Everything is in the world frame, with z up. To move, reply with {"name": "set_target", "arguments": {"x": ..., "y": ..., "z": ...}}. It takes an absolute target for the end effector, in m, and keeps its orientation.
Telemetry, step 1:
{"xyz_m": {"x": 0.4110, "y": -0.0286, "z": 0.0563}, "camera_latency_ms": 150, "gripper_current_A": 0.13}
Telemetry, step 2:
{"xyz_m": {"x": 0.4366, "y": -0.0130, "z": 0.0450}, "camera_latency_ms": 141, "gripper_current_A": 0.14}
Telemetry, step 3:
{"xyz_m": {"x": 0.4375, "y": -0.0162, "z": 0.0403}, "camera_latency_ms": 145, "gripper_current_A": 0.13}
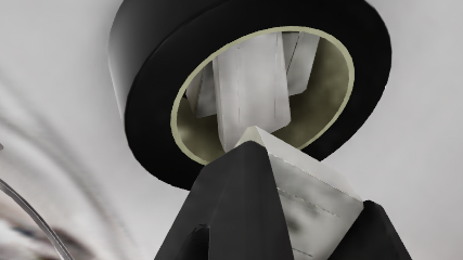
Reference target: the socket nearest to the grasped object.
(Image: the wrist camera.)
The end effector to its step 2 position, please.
{"name": "set_target", "arguments": {"x": 0.4366, "y": -0.0130, "z": 0.0450}}
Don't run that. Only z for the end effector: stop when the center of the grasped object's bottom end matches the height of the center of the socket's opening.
{"name": "set_target", "arguments": {"x": 0.4375, "y": -0.0162, "z": 0.0237}}
